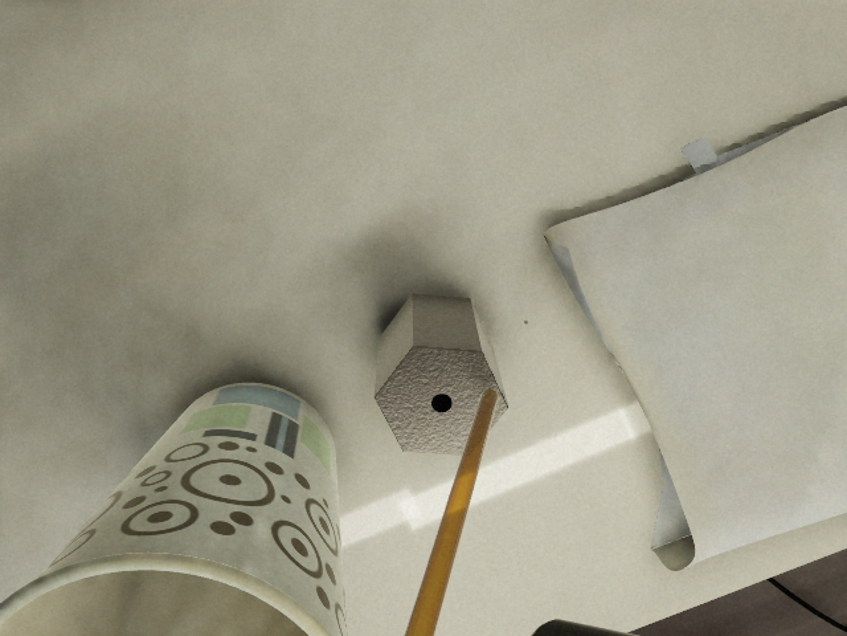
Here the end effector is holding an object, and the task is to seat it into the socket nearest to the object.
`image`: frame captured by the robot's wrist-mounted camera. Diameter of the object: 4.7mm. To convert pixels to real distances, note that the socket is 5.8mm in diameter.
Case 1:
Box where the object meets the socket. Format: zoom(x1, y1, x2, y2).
zoom(380, 290, 580, 490)
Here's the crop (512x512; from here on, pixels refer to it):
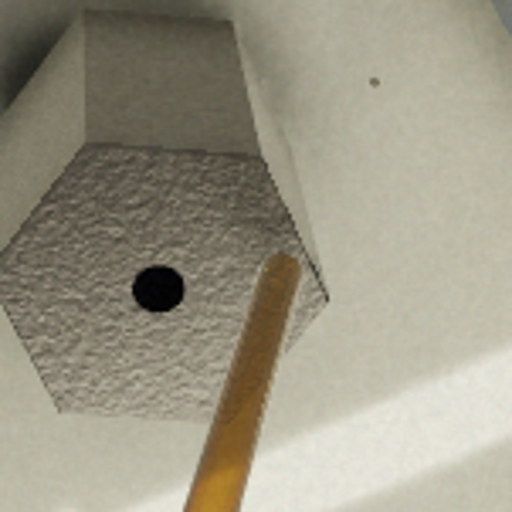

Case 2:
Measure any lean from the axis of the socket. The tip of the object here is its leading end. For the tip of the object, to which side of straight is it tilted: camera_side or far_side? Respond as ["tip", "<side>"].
["tip", "far_side"]

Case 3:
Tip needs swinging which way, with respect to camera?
Toward the camera.

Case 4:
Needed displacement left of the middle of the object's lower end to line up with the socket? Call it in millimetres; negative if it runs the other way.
13.5

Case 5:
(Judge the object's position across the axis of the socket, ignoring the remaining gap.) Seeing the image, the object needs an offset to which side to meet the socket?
The left

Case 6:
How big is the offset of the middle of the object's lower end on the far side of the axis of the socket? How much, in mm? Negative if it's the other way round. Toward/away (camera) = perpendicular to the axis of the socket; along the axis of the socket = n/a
-2.0

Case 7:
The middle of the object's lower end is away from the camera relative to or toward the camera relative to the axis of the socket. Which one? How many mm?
toward, 2.0 mm

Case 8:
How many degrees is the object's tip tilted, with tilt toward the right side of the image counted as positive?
12°

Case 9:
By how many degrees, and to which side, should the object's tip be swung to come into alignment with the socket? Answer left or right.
12 degrees, left
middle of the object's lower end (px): [282, 270]
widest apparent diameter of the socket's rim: 54 px
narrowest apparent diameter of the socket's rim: 48 px
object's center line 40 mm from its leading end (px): [227, 457]
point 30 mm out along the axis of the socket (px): [170, 427]
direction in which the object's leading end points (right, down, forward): [0.20, -0.33, 0.92]
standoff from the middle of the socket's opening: 3.9 mm
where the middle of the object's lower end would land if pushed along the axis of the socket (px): [279, 254]
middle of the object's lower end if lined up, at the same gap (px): [159, 305]
